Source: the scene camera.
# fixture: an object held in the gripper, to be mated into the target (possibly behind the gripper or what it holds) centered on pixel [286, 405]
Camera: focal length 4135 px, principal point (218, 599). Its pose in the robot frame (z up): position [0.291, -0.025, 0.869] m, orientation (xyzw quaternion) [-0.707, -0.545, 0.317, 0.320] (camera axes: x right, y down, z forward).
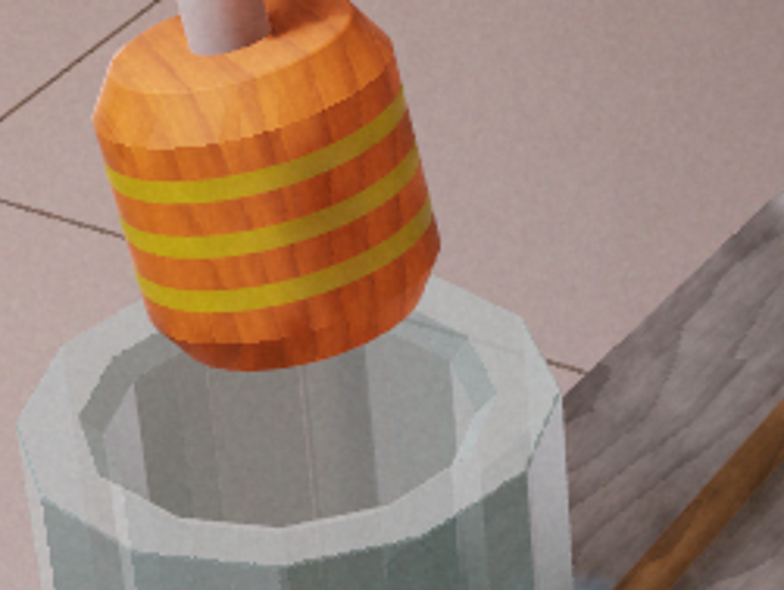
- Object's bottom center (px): (303, 315)
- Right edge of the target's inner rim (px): (488, 383)
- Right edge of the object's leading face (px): (433, 284)
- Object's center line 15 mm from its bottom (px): (262, 157)
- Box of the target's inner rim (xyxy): [85, 296, 488, 523]
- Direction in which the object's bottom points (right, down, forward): [0.25, 0.86, 0.45]
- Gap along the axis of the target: 6 mm
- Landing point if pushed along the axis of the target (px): (310, 377)
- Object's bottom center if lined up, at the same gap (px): (279, 343)
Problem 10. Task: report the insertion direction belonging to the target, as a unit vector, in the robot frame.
[0.00, 0.00, -1.00]
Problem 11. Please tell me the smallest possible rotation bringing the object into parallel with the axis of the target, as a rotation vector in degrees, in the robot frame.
[-7, 11, 0]
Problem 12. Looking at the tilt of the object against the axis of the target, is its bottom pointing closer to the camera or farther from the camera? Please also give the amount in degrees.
9.4° closer
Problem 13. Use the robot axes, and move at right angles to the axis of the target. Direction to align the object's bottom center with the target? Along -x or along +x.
+x
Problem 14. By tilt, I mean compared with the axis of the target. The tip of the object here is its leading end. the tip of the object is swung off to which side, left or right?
right
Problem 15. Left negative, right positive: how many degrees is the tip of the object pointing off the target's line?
8.2°
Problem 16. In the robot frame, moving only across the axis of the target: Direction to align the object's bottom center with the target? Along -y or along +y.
-y
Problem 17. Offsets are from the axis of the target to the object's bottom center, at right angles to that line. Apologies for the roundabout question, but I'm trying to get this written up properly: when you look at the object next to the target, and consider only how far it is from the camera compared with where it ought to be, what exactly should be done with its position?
Move it closer to the camera
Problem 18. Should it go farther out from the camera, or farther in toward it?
Farther in toward the camera, 4 mm.
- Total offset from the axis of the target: 5 mm
